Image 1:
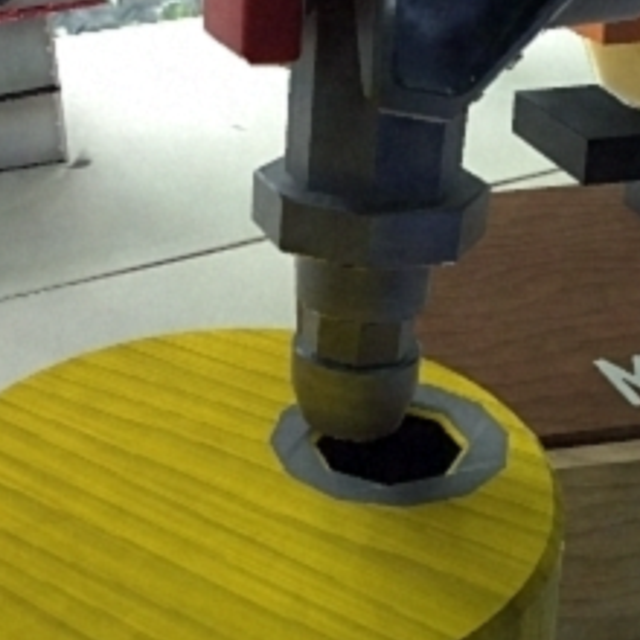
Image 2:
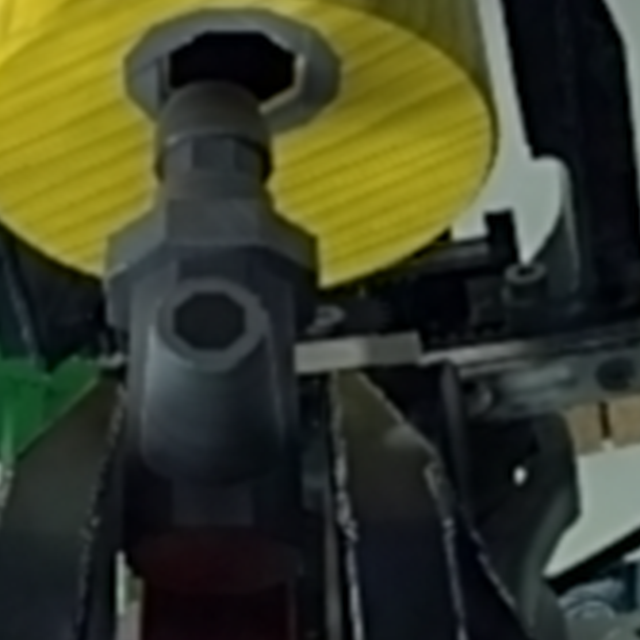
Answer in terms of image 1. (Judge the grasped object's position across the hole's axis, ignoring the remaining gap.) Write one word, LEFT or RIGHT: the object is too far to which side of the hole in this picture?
LEFT

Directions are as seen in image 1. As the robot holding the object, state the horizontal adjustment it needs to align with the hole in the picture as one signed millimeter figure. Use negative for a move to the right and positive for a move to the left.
-3.6 mm

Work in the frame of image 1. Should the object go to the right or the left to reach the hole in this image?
The right

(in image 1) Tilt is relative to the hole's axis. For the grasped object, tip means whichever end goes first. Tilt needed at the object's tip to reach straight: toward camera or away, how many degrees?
Away, 2°

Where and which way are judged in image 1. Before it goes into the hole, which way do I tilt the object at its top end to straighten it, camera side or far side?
Camera side

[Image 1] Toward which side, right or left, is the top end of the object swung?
right

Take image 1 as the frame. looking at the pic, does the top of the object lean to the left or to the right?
right

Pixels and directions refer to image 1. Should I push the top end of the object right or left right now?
Left
